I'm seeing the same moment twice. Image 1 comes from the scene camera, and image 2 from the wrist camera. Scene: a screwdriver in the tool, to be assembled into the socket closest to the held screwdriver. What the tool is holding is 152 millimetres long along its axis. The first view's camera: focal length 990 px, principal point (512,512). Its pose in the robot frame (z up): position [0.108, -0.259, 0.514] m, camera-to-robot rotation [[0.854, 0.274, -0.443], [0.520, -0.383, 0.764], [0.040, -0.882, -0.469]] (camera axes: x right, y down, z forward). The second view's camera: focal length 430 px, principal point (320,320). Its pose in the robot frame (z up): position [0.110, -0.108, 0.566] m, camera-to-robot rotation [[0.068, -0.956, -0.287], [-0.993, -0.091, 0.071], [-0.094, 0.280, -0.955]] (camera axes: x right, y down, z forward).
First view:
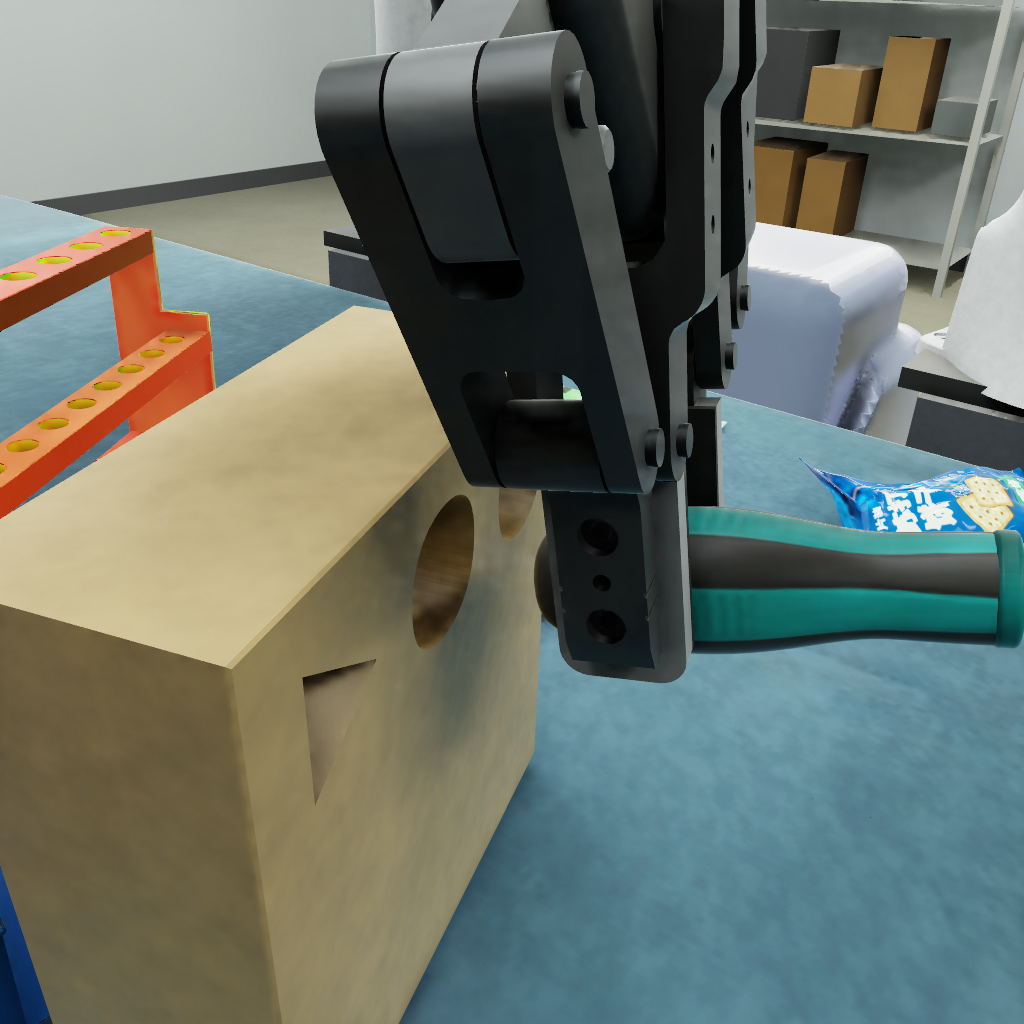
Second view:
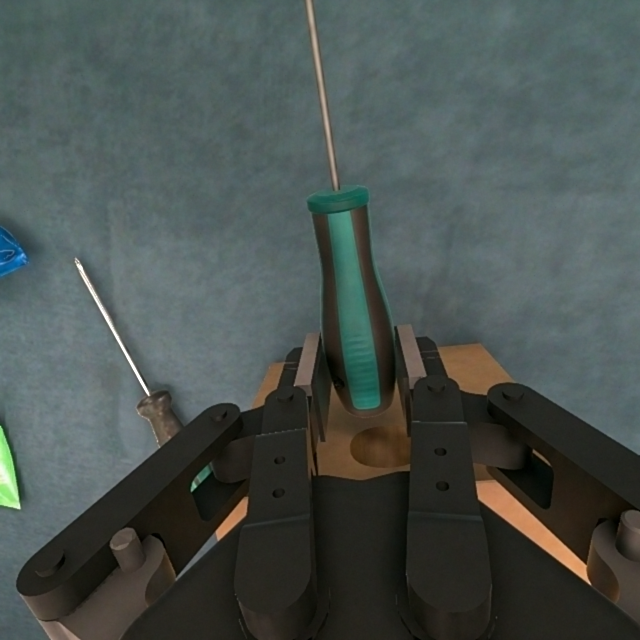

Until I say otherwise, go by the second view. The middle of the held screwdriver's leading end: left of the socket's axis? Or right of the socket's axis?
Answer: Left
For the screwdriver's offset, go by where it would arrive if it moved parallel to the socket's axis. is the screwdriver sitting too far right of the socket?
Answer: no
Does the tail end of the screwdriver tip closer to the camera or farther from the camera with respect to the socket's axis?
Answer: Closer
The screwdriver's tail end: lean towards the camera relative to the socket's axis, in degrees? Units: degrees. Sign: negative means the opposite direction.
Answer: 11
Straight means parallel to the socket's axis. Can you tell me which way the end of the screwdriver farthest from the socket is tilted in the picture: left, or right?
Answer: Left
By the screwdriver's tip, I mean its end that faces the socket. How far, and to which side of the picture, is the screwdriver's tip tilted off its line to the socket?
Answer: 2° to the right
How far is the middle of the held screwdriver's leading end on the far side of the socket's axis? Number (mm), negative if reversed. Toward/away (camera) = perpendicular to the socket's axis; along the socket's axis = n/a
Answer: -1
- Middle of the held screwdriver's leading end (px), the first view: (543,574)
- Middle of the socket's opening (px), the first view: (445,572)
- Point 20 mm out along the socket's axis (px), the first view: (544,595)
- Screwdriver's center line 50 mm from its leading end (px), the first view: (819,583)
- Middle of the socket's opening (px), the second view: (386,445)
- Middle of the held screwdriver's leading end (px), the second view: (368,406)
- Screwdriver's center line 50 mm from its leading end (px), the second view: (350,286)
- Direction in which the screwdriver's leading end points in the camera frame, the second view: [0.17, 0.88, 0.45]
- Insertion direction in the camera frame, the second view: [0.13, 0.96, 0.27]
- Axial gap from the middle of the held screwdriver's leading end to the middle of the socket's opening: 18 mm
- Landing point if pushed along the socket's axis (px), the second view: (372,447)
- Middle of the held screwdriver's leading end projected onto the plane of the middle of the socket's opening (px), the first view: (456,554)
